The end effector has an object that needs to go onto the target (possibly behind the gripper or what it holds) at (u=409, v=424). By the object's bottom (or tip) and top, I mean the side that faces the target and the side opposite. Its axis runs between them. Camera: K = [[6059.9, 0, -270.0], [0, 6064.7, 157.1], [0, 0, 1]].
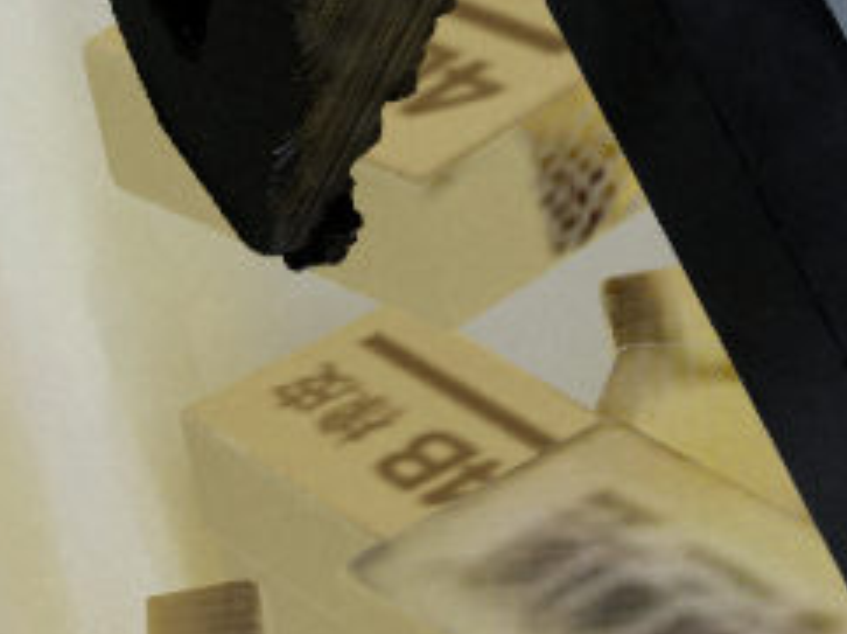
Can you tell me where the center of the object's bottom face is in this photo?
[399, 185]
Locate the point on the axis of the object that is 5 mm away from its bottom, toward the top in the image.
[385, 117]
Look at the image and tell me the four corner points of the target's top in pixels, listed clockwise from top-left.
[169, 408], [400, 288], [661, 441], [420, 571]
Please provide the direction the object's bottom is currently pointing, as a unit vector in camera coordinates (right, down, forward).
[0.23, 0.85, 0.48]
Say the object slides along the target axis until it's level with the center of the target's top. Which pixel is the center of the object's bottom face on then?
[441, 394]
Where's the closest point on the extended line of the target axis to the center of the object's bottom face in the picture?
[367, 215]
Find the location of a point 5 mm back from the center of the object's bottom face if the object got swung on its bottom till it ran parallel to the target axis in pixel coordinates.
[385, 116]
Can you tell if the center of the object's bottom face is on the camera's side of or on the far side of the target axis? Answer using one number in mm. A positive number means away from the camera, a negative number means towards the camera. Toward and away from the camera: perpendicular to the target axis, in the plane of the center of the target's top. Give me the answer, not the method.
2.9
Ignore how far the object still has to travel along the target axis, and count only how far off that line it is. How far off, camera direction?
2.9 mm too far from the camera.
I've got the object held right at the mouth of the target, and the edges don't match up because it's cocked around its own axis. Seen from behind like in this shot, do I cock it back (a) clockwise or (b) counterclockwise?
a
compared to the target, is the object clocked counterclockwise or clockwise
counterclockwise
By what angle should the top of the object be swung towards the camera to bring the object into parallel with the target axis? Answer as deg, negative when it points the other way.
-1
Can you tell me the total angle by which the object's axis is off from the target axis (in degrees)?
1°
